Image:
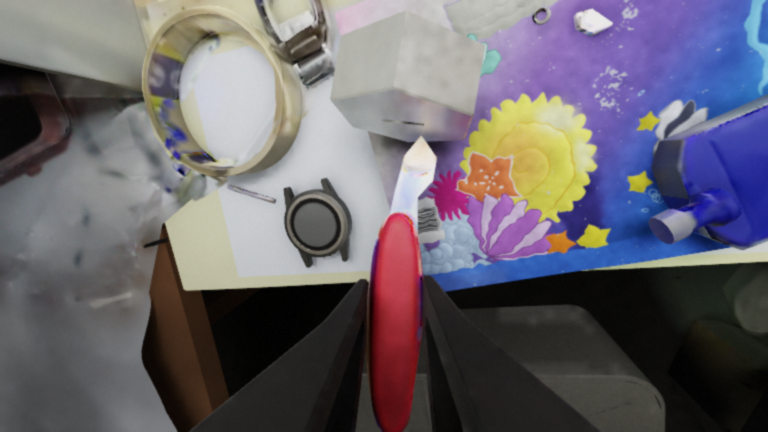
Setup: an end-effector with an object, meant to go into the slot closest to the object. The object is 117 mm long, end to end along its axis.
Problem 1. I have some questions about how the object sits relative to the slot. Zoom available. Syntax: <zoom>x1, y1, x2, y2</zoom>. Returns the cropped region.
<zoom>340, 100, 510, 270</zoom>
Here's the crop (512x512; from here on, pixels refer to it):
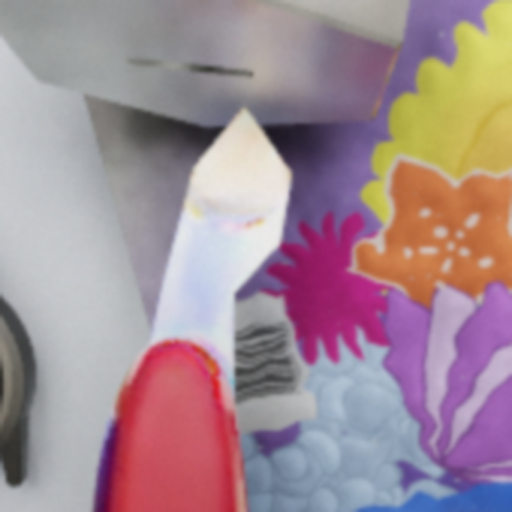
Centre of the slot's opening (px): (189, 67)
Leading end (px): (245, 107)
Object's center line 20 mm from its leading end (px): (231, 259)
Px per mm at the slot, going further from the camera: 2.7
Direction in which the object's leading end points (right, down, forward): [0.09, -1.00, -0.01]
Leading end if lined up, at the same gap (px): (187, 76)
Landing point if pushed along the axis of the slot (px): (247, 98)
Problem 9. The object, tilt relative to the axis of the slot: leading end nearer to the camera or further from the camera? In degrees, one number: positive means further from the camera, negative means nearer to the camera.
-1
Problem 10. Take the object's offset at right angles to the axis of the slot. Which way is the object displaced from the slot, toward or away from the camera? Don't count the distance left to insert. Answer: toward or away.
away
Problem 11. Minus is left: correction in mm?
-8 mm
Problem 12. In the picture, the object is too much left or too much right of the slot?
Too much right
